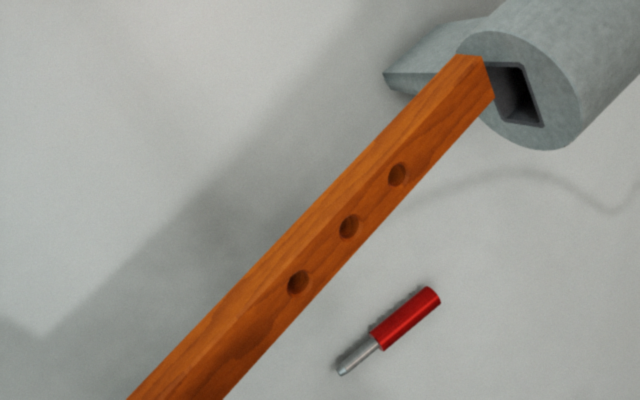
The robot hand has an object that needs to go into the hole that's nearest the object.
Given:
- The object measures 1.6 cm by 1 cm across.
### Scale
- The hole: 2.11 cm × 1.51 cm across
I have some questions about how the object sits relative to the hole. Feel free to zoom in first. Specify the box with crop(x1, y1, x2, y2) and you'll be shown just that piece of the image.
crop(300, 0, 600, 300)
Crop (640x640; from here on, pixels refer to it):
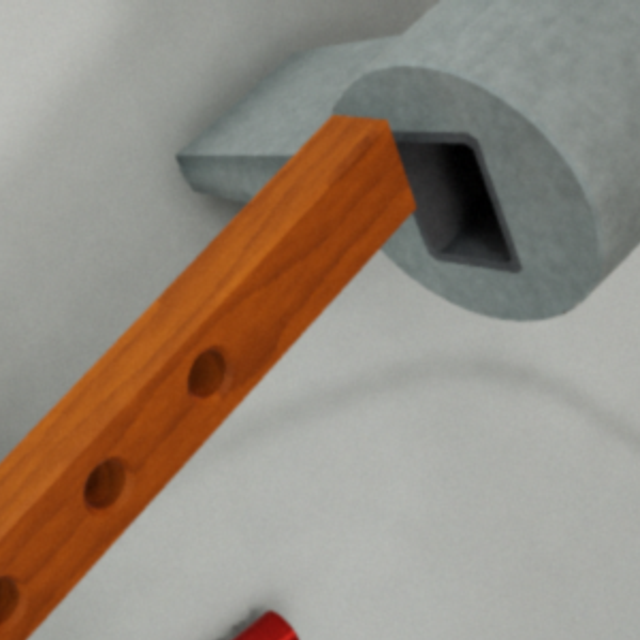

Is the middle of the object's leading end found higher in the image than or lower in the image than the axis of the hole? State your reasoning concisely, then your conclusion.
Leading end at (376, 160), hole at (451, 201)
Gap along the axis ≈ 8.4 mm
Pushed straight in, it lands at (415, 124)
Its miss has a component of 80.9 px up in the image
Scale that way ≈ 6.85 px/mm
Offset = 80.9 / 6.85 = 11.8 mm
Answer: higher

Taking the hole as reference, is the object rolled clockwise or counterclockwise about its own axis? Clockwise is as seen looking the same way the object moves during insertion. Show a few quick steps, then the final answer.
Across its leading end, its midline runs from (360, 113) to (391, 203)
Matched to the hole, that would run from (354, 113) to (397, 204)
So it's rolled about 7° clockwise
Answer: clockwise

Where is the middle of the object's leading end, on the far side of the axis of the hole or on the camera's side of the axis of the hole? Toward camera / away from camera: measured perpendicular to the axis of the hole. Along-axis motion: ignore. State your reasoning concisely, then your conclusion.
Leading end at (376, 160), hole at (451, 201)
Gap along the axis ≈ 8.4 mm
Pushed straight in, it lands at (415, 124)
Its miss has a component of 29.7 px towards the camera
Scale that way ≈ 4.36 px/mm
Offset = 29.7 / 4.36 = 6.8 mm
Answer: camera's side

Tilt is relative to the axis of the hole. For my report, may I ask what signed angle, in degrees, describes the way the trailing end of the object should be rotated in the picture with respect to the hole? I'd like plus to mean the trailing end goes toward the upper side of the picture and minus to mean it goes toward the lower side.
+4°

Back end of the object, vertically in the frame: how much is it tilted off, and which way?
4°, down
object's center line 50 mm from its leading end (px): (146, 408)
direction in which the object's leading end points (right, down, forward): [0.68, -0.71, 0.21]
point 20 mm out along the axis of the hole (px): (361, 286)
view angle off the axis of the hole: 55°
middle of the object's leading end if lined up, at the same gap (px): (413, 237)
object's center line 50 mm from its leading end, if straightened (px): (125, 389)
